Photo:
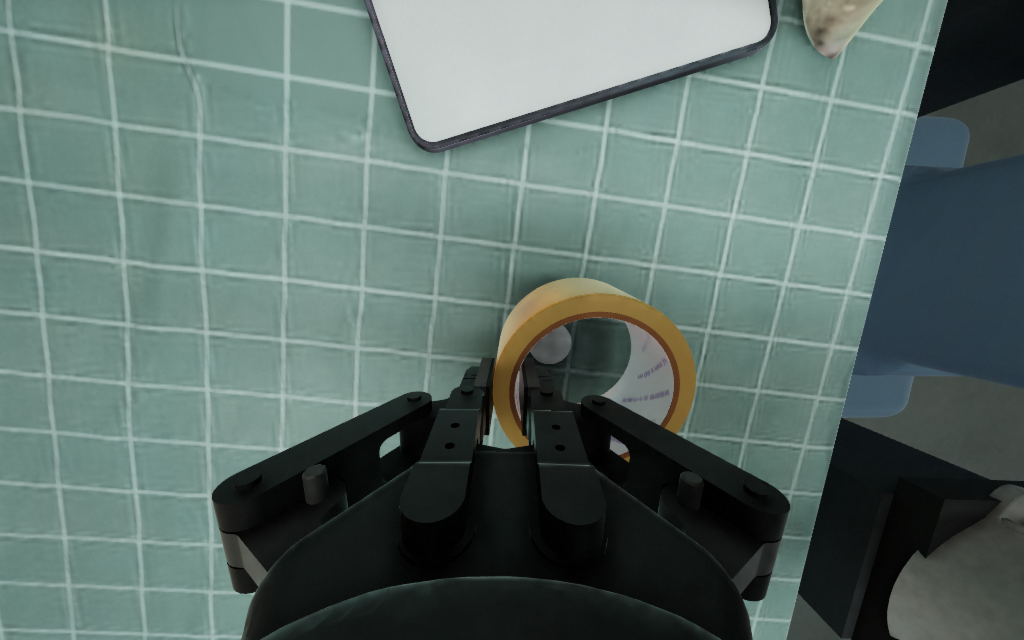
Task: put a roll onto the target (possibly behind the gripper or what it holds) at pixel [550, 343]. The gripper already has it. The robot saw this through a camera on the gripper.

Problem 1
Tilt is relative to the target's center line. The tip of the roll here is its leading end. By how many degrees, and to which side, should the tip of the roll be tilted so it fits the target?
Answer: 4° to the left
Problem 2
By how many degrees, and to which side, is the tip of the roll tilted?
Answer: 4° to the right
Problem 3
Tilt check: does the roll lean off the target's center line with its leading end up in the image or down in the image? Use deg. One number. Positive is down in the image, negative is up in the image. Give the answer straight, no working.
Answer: -7
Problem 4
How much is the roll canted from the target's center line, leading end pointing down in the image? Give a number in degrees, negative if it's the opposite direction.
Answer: -7
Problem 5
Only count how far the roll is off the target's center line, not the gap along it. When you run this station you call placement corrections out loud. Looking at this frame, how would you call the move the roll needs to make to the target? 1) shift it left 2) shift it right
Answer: 1
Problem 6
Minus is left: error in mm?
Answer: 12.9 mm
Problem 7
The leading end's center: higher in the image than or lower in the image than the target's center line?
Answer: lower
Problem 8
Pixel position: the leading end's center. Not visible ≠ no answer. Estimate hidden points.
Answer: (572, 351)
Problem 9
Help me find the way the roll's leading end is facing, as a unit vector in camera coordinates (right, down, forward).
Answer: [0.01, -0.26, 0.96]
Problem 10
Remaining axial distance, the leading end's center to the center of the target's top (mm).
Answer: 6.8 mm
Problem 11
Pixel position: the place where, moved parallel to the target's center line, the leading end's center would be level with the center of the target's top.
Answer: (570, 348)
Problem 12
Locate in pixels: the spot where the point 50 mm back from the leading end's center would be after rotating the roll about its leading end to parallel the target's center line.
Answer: (599, 378)
